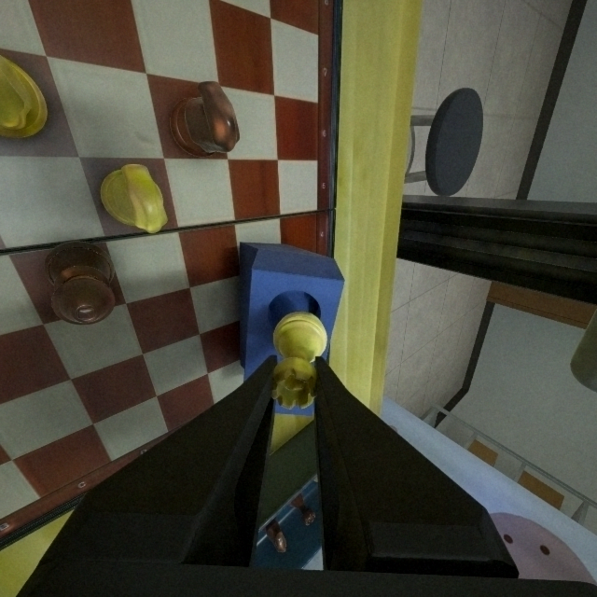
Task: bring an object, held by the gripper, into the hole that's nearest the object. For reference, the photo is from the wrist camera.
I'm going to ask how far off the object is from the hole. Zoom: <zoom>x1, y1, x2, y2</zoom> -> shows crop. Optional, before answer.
<zoom>210, 250, 420, 460</zoom>
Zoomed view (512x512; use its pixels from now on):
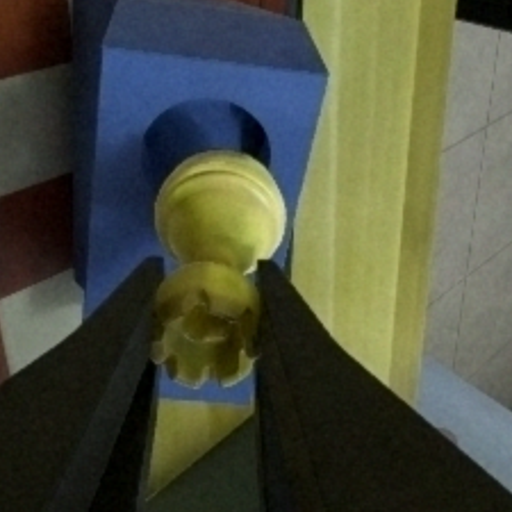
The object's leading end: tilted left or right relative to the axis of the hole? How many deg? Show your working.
Leading end at (222, 199)
30 mm back along its center line: (210, 293)
If it were straight, that would be at (229, 305)
The difference has a component of 18.6 px left
At about 6.24 px/mm, that's 18.6 / 6.24 = 3.0 mm
Its tail end leans asin(3.0 / 30) = 6° that way, so its leading end points right
So: 6 degrees right
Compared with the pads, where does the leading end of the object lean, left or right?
Right
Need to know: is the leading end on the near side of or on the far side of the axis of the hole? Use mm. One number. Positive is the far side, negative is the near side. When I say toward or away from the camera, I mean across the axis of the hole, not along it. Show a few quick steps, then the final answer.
Leading end at (222, 199), hole at (205, 157)
Gap along the axis ≈ 12.2 mm
Pushed straight in, it lands at (219, 168)
Its miss has a component of 11.8 px to the far side
Scale that way ≈ 3.95 px/mm
Offset = 11.8 / 3.95 = 3.0 mm
So: 3.0
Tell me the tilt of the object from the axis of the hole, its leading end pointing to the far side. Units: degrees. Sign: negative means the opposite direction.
4
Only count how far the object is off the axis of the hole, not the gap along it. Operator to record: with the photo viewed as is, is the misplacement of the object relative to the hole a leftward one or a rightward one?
Rightward
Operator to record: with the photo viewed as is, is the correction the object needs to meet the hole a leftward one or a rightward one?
Leftward
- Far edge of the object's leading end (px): (223, 249)
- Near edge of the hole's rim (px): (202, 98)
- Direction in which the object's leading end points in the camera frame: [0.07, -0.38, 0.92]
